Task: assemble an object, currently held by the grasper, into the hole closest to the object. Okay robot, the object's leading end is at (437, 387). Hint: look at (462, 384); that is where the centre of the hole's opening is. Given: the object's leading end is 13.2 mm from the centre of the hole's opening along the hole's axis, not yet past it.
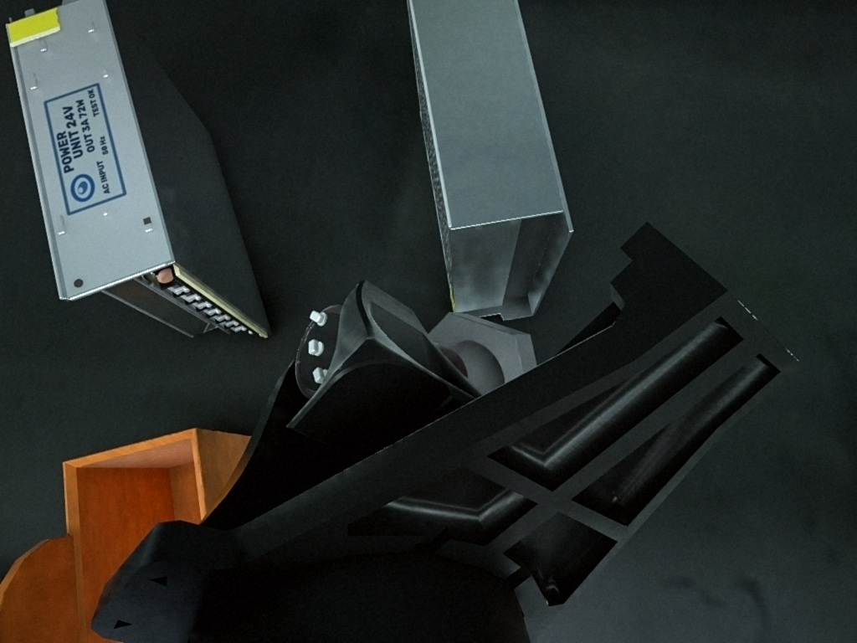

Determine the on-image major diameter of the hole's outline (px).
92 px
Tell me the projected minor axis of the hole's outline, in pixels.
81 px
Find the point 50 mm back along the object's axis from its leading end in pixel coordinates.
(323, 350)
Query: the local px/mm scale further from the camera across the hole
2.4
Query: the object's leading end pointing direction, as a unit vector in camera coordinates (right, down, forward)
[0.67, 0.30, 0.68]
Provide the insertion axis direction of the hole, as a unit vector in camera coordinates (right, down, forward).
[0.49, 0.03, 0.87]
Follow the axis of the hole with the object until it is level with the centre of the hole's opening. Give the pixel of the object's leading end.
(454, 385)
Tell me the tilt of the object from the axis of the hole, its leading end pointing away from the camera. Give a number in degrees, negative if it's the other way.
-11.6
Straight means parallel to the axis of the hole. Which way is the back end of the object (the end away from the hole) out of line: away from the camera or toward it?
Away from the camera
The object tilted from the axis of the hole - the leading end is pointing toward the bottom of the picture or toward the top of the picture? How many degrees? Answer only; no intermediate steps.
down, 18.4°
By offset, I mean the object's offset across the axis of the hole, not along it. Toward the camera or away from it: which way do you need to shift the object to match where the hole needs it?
Toward
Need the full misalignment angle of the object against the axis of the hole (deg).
21.7°
